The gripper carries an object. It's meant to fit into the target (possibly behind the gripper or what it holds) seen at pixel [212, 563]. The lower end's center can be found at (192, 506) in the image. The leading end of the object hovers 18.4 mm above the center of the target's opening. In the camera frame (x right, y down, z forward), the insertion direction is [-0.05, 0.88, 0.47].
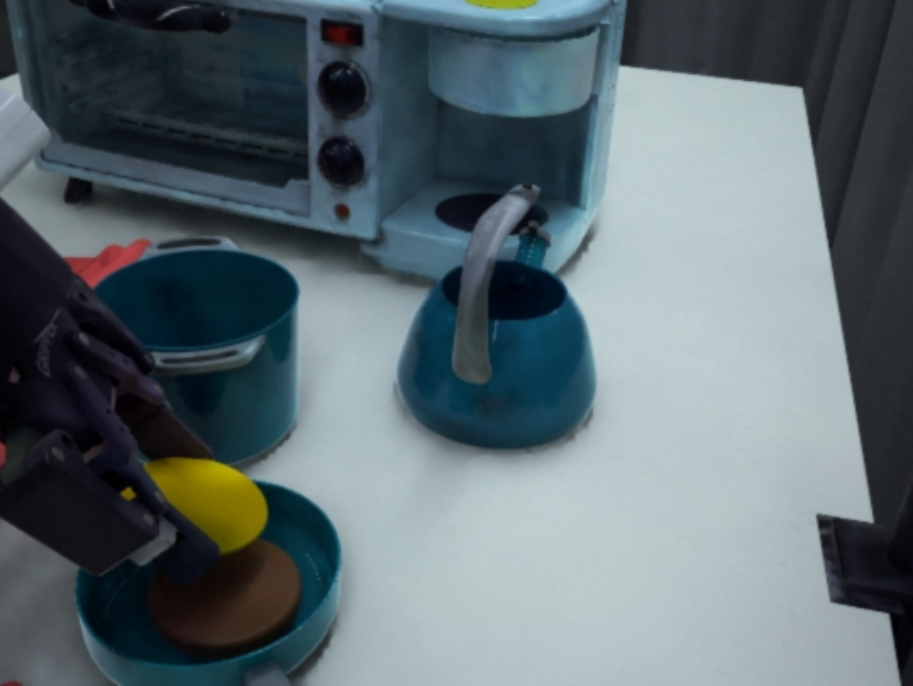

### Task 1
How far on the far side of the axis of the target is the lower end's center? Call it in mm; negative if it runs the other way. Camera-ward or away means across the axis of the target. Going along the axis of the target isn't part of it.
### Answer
18
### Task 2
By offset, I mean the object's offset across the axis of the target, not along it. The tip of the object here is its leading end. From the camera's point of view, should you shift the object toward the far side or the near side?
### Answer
The near side
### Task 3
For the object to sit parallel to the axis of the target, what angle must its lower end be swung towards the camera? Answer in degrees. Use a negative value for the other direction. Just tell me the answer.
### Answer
0.0
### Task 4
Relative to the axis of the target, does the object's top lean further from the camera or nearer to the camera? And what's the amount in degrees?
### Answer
0.0°
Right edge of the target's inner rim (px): (335, 541)
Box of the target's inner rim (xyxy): [80, 481, 336, 665]
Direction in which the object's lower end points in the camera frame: [-0.29, 0.88, 0.38]
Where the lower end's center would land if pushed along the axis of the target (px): (195, 537)
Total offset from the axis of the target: 19 mm
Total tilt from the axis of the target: 14.8°
